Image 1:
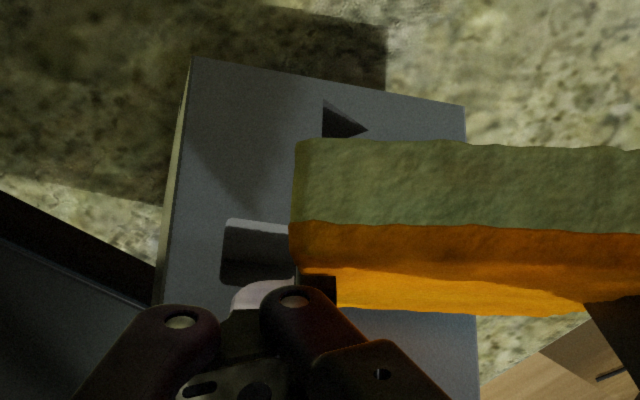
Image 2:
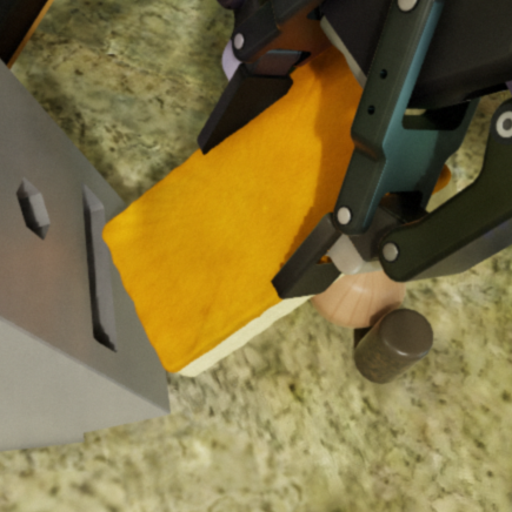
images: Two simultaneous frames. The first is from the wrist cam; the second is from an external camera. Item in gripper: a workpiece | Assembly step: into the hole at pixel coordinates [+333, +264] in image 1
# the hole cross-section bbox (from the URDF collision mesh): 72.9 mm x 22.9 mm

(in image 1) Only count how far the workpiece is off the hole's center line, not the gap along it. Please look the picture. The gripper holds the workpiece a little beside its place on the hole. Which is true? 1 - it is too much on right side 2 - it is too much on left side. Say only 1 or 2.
1
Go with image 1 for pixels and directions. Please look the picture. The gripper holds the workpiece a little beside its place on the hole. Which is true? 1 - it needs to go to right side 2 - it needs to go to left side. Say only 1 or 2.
2
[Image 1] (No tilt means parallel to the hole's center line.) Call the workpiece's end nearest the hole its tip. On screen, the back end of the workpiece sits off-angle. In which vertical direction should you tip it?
Up
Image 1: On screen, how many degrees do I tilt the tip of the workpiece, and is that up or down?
12°, down
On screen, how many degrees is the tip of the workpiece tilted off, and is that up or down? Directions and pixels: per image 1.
12°, up
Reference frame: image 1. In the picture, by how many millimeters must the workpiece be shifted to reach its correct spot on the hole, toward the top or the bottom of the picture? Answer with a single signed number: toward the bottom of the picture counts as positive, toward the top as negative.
-9.7 mm
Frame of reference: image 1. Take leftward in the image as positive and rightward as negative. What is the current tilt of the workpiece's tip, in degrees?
-17°
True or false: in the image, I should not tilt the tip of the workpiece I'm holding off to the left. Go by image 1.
False
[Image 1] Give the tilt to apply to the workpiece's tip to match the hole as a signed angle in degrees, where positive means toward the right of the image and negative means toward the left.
-17°
